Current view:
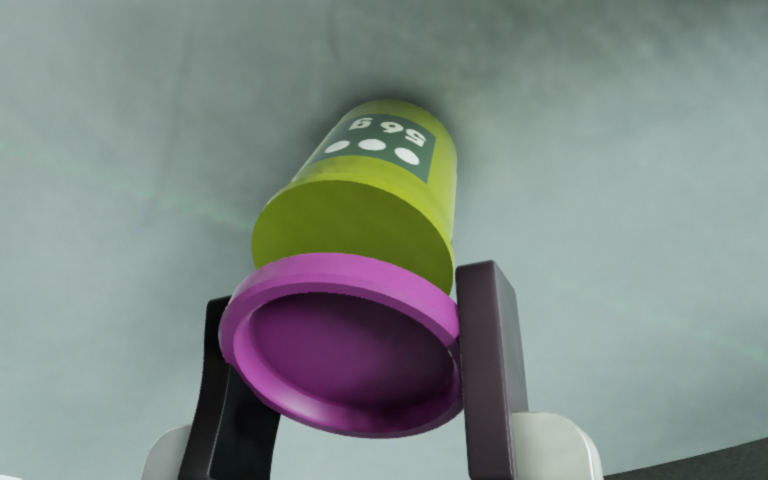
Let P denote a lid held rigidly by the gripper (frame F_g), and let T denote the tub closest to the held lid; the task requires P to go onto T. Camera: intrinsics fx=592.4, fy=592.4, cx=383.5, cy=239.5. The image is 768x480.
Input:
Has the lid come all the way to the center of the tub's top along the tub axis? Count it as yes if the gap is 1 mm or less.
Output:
No

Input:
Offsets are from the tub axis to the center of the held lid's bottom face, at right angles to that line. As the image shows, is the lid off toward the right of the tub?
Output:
Yes

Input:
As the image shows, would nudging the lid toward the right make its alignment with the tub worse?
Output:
Yes

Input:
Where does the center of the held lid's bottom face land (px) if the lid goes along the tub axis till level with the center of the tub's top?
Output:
[373, 272]

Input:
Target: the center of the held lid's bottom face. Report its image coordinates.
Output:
[352, 344]

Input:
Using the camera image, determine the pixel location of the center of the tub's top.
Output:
[350, 267]

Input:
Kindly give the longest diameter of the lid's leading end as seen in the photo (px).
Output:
257 px

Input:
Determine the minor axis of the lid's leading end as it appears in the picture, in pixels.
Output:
156 px

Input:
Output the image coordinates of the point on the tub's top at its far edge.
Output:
[330, 333]

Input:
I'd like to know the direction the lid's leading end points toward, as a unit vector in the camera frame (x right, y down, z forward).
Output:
[0.16, -0.67, 0.73]

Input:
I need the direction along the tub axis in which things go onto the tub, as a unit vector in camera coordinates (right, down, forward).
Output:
[0.17, -0.61, 0.77]

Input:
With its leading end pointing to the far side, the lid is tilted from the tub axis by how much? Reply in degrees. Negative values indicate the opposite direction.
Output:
-4

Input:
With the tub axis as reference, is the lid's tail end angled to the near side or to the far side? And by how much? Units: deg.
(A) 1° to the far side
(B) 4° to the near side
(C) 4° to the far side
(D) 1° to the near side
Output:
C

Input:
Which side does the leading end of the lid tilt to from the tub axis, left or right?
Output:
Left

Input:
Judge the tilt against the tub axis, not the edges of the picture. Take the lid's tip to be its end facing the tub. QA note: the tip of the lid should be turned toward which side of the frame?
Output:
Right

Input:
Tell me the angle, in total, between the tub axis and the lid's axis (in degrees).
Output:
4°
